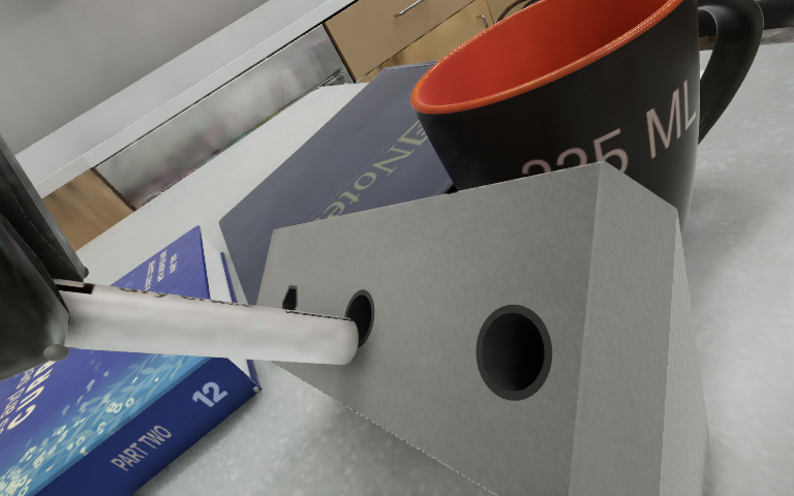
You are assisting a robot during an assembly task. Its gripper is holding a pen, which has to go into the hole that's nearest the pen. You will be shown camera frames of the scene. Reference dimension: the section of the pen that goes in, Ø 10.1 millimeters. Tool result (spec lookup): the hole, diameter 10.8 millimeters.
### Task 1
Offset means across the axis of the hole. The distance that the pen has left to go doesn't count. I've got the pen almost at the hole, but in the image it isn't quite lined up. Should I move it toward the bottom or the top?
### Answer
top
